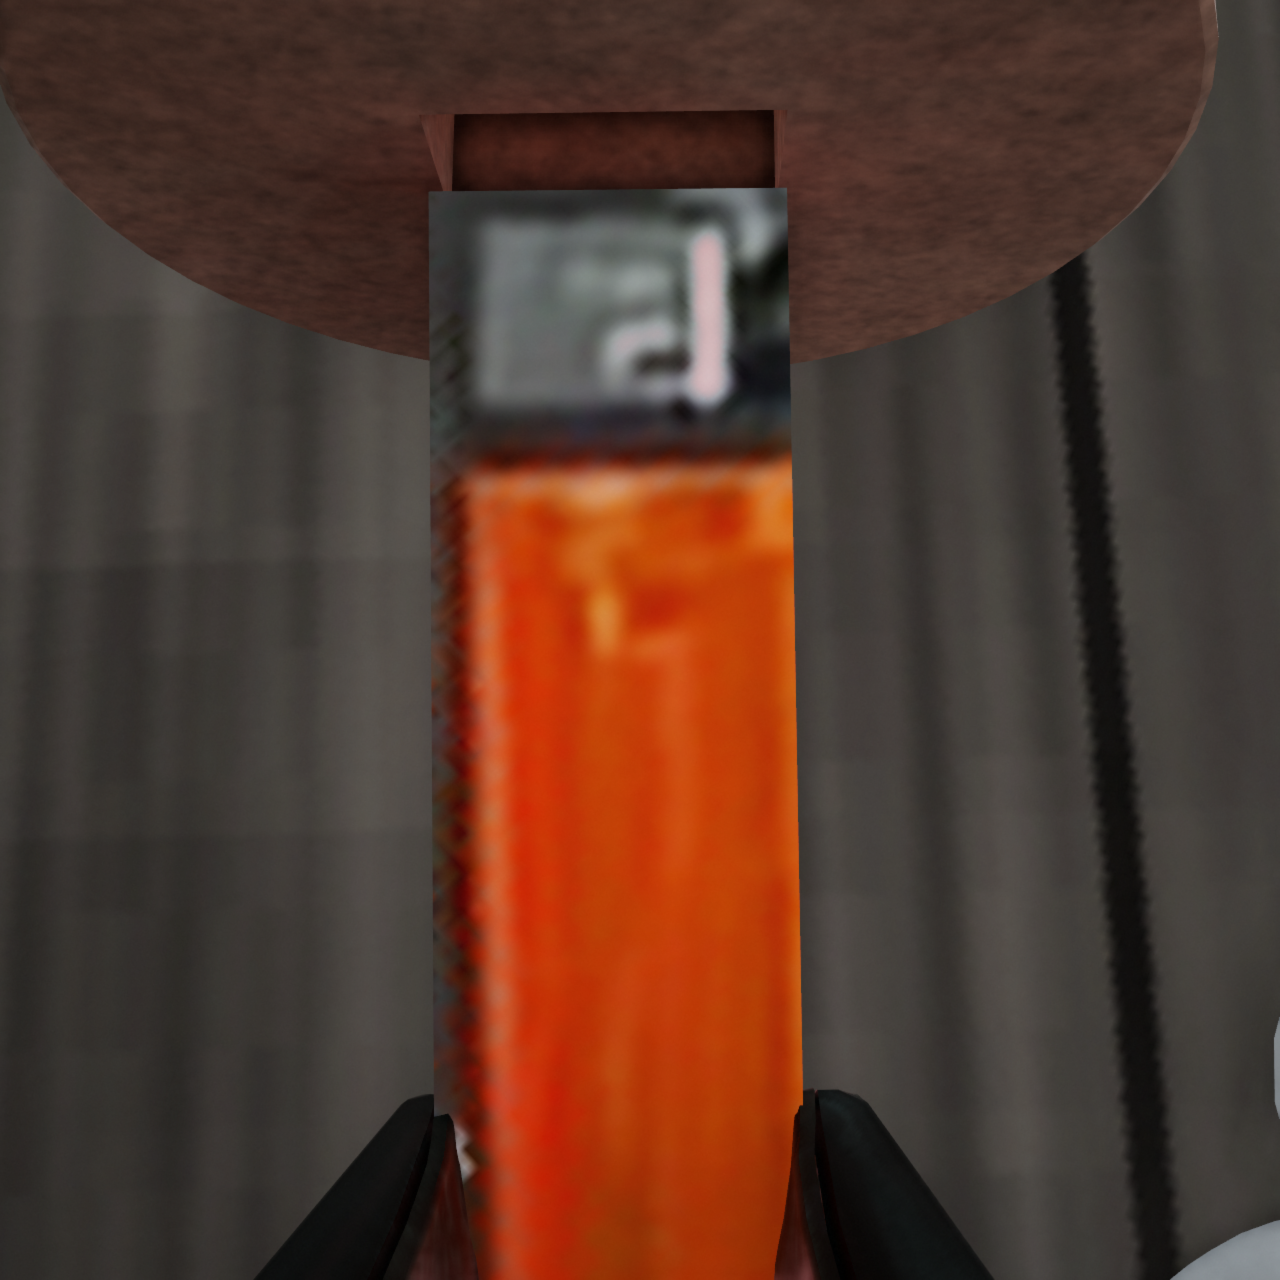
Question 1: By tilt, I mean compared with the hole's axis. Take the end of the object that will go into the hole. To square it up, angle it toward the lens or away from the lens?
Away from the lens
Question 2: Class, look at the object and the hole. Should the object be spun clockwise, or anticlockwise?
anticlockwise
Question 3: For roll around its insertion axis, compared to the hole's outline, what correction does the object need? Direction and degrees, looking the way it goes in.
Counterclockwise 2°
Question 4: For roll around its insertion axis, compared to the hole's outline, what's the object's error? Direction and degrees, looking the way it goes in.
Clockwise 2°
